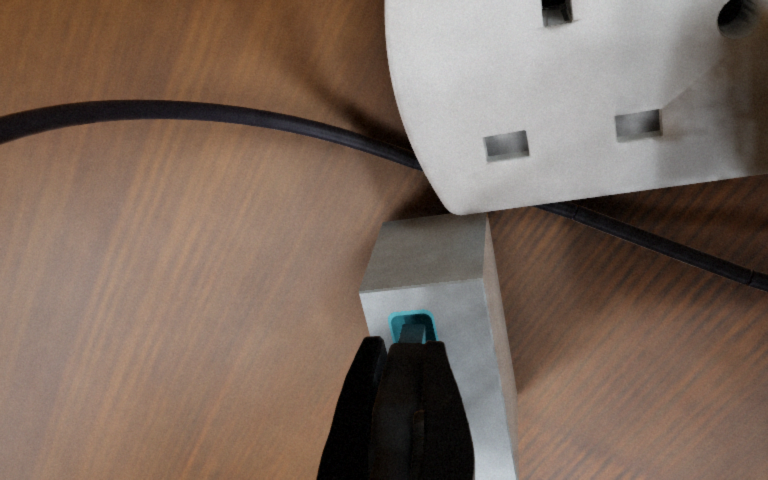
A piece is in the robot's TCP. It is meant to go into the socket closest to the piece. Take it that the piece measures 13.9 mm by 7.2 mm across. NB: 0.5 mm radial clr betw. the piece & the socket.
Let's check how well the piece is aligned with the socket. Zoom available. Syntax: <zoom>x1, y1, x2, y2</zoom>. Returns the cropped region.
<zoom>270, 230, 520, 480</zoom>
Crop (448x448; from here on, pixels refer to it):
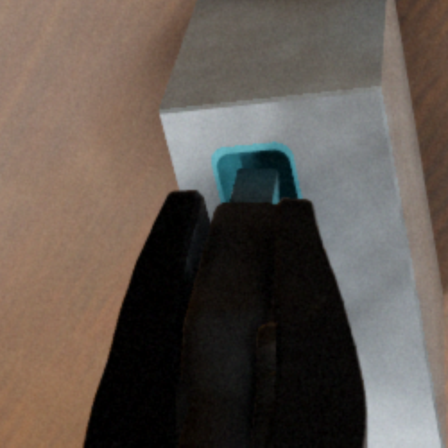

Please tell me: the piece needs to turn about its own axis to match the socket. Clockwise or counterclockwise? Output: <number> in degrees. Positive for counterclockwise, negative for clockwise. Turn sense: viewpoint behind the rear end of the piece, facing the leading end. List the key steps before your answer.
Across its leading end, its midline runs from (238, 219) to (279, 220)
Matched to the socket, that would run from (238, 222) to (278, 217)
So it's rolled about 9° clockwise
=> 9

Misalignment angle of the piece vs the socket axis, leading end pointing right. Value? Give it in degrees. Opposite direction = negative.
0

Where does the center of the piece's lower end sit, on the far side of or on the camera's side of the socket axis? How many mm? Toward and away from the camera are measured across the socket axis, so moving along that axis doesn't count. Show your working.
Leading end at (258, 219), socket at (263, 208)
Gap along the axis ≈ 2.3 mm
Pushed straight in, it lands at (261, 207)
Its miss has a component of 0.2 px towards the camera
Scale that way ≈ 7.37 px/mm
Offset = 0.2 / 7.37 = 0.0 mm
=> 0.0 mm

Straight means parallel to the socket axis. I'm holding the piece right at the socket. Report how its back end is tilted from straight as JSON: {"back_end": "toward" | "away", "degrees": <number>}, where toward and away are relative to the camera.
{"back_end": "toward", "degrees": 11}

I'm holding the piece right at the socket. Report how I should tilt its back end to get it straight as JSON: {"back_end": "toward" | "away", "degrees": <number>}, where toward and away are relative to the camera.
{"back_end": "away", "degrees": 11}

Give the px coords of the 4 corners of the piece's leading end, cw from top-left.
(237, 168), (278, 169), (280, 270), (240, 269)

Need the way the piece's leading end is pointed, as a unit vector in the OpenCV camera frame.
[0.12, -0.28, 0.95]
